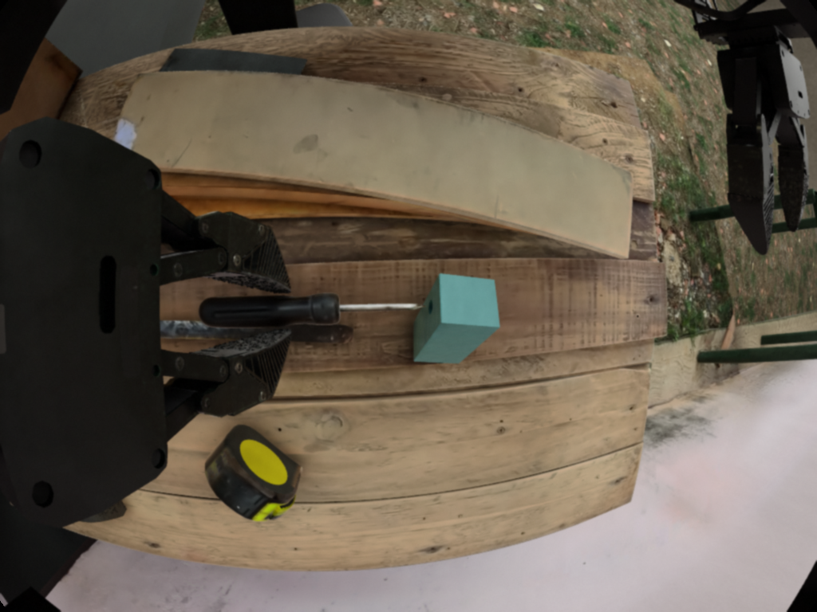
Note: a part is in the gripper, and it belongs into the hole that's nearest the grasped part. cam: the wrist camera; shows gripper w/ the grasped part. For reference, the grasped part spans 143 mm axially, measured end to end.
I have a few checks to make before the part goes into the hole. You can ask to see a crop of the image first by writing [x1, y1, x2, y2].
[370, 240, 470, 340]
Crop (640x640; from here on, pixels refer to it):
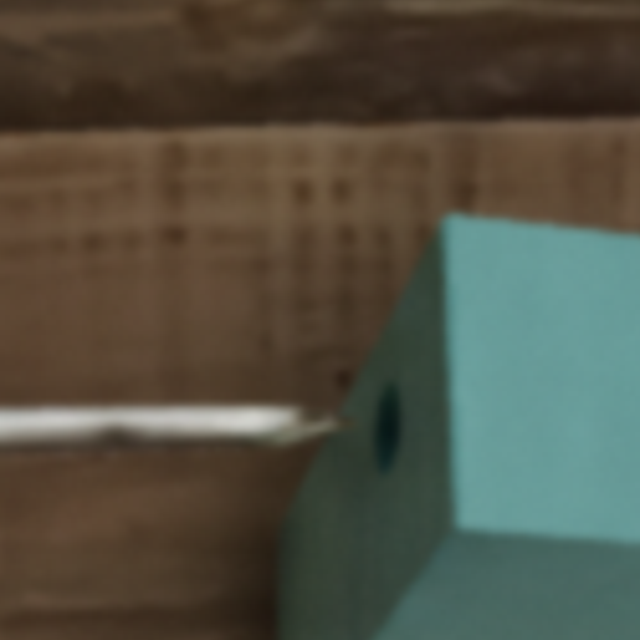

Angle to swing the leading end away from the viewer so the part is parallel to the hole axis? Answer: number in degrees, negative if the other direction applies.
0

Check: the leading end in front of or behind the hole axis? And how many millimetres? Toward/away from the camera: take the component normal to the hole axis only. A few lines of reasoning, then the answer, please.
Leading end at x=355, y=423, hole at x=387, y=427
Gap along the axis ≈ 2.0 mm
Pushed straight in, it lands at x=376, y=425
Its miss has a component of 11.9 px away from the viewer
Scale that way ≈ 2.39 px/mm
Offset = 11.9 / 2.39 = 5.0 mm
Answer: behind, 5.0 mm

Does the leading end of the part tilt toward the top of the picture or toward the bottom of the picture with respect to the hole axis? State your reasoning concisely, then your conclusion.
Leading end at x=355, y=423
20 mm back along its center line: x=147, y=427
If it were straight, that would be at x=148, y=405
The difference has a component of 22.3 px toward the bottom of the picture
At about 10.53 px/mm, that's 22.3 / 10.53 = 2.1 mm
Its back end leans asin(2.1 / 20) = 6° that way, so its leading end points toward the top of the picture
Answer: up

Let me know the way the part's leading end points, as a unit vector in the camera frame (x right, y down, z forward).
[0.99, -0.02, 0.16]
